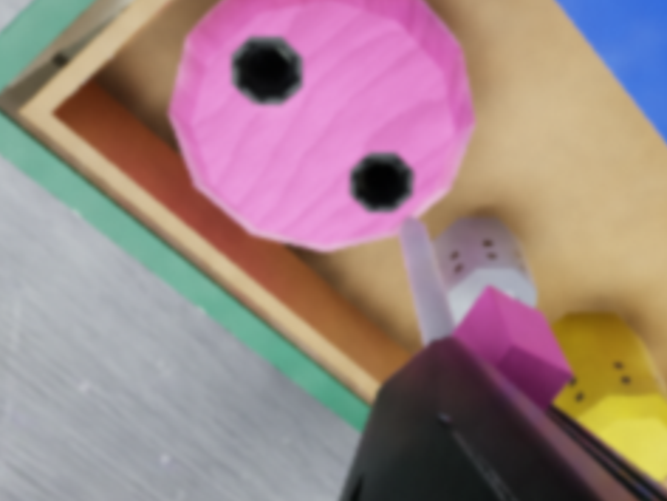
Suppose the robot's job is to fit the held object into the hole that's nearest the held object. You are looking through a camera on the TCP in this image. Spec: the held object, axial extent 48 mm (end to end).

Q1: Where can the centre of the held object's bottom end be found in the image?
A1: x=409, y=220

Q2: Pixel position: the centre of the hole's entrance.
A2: x=381, y=183

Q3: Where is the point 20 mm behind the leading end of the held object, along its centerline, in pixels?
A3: x=428, y=290

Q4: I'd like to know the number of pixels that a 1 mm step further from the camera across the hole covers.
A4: 5.9

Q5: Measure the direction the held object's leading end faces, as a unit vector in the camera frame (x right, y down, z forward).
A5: [-0.19, -0.35, 0.92]

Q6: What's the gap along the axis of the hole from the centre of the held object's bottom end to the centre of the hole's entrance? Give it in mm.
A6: 8.3 mm

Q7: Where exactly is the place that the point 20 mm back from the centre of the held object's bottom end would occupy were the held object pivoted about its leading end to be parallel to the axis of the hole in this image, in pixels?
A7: x=423, y=294

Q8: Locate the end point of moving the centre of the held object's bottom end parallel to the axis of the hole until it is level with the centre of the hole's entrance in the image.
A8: x=405, y=196

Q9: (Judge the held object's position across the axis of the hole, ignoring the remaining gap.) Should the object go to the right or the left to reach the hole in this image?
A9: The left

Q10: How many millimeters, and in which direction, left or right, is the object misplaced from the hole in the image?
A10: 3.2 mm, right

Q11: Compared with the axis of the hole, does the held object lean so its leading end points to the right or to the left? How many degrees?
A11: 2° left

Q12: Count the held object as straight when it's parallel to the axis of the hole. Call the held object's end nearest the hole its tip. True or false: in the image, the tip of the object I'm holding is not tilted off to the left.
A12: False

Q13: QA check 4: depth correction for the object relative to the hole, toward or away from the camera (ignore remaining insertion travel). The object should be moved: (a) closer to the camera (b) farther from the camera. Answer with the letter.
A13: a

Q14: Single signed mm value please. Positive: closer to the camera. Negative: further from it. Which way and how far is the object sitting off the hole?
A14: -3.0
